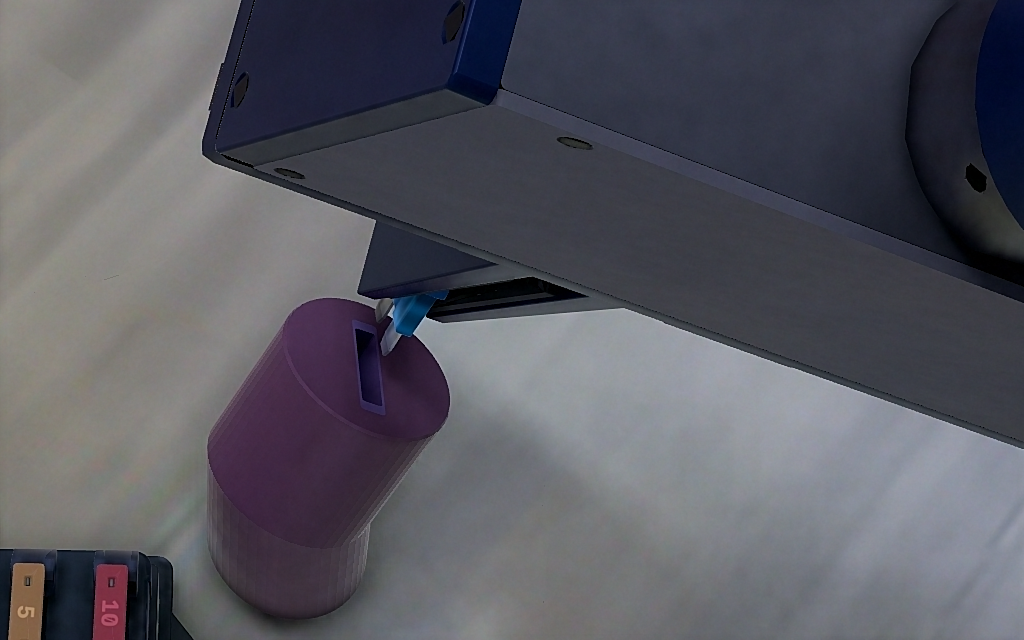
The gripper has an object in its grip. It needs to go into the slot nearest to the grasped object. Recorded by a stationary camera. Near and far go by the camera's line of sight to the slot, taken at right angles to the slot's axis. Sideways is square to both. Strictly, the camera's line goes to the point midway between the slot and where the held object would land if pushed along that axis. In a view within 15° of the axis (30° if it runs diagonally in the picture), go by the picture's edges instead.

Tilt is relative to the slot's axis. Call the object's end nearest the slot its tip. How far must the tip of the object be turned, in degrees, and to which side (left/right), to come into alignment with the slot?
2.5 degrees, left

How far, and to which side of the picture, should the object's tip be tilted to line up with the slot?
2.5° to the left

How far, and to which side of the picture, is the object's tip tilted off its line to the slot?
2.5° to the right

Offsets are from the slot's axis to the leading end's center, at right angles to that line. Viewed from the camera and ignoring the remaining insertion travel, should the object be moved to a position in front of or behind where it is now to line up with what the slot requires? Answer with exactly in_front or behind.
in_front

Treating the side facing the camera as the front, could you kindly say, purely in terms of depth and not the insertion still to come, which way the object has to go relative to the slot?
Toward the front

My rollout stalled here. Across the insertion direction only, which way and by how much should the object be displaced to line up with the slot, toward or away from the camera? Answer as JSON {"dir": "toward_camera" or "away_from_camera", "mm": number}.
{"dir": "toward_camera", "mm": 4}

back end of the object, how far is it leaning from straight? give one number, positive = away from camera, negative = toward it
+4.8°

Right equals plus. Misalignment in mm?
-2 mm

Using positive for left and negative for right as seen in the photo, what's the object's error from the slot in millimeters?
+2 mm
